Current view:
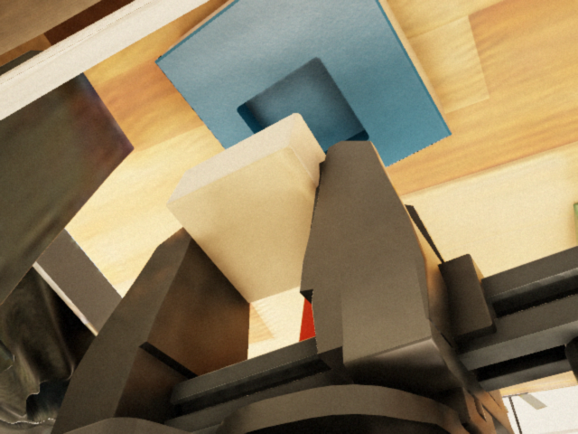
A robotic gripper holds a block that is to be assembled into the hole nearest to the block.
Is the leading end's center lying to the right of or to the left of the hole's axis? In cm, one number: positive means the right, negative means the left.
-0.2
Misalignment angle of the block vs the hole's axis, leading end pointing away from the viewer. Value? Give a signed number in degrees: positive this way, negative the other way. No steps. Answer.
0
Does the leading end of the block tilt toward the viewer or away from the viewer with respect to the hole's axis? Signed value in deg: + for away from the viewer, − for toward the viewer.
0
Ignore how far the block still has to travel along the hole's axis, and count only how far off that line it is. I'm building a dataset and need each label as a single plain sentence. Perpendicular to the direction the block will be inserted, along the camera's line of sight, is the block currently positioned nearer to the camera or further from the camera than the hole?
It is positioned nearer to the camera.
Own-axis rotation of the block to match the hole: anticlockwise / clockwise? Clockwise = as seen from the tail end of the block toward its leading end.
Anticlockwise
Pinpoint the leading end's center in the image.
[276, 196]
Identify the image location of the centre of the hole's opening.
[302, 123]
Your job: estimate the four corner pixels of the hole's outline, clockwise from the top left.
[235, 108], [317, 55], [370, 138], [290, 181]
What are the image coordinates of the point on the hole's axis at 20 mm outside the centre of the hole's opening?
[295, 152]
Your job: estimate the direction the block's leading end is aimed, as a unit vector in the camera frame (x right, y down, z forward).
[0.12, -0.57, 0.81]
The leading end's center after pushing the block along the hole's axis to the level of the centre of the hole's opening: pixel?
[302, 98]
